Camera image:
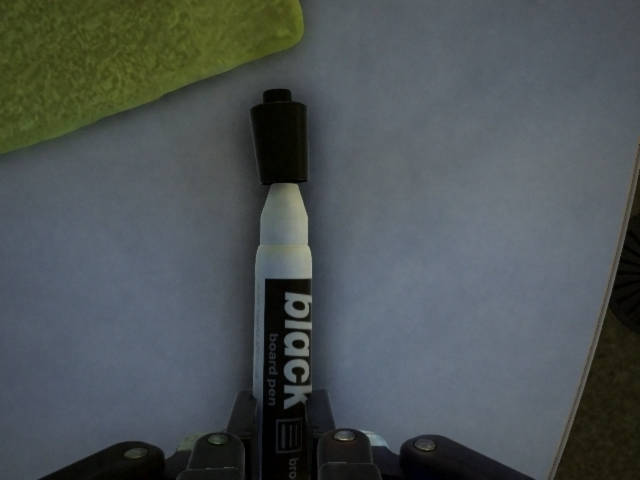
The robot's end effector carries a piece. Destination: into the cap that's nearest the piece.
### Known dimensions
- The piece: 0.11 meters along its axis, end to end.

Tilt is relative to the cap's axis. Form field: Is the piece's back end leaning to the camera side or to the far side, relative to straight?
The back end leans 4° to the camera side.

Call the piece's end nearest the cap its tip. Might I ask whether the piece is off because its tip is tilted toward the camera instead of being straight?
No

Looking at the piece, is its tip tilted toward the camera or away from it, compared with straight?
away

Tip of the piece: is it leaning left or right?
Right.
